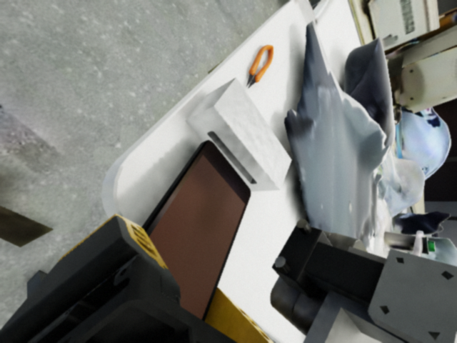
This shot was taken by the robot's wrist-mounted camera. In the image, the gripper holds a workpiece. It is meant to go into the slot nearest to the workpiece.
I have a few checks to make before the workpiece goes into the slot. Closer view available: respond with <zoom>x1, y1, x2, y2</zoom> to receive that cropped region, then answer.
<zoom>90, 80, 340, 330</zoom>
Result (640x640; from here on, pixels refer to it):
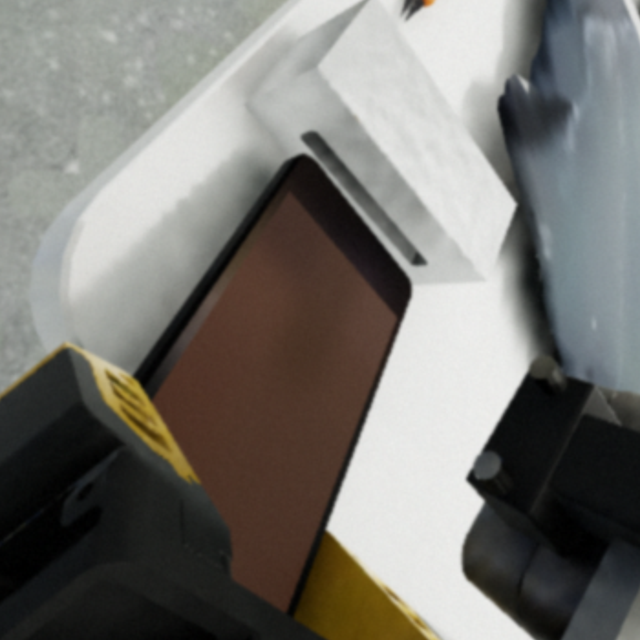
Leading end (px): x=358, y=222
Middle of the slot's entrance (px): x=368, y=204
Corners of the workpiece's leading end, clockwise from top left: x=295, y=158, x=312, y=151, x=414, y=279, x=397, y=282
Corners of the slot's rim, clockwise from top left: x=298, y=135, x=314, y=129, x=430, y=265, x=412, y=266
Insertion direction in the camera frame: [0.42, -0.75, 0.51]
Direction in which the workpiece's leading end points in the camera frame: [0.35, -0.69, 0.64]
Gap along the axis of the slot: 10 mm
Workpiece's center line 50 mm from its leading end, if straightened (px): x=300, y=324
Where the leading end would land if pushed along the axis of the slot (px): x=368, y=204

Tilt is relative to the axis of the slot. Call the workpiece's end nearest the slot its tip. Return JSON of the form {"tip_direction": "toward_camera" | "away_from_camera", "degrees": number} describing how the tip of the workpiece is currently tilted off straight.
{"tip_direction": "away_from_camera", "degrees": 9}

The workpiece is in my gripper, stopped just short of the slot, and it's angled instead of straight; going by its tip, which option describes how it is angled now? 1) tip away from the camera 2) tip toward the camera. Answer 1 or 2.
1

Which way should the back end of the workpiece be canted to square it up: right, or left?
It should be canted left.

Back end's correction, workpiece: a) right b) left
b

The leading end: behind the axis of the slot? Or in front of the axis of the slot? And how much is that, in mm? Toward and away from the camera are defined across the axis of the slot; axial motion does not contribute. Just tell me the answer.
0 mm

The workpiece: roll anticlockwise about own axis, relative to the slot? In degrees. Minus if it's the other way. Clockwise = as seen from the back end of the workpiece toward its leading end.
0
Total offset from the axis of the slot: 0 mm
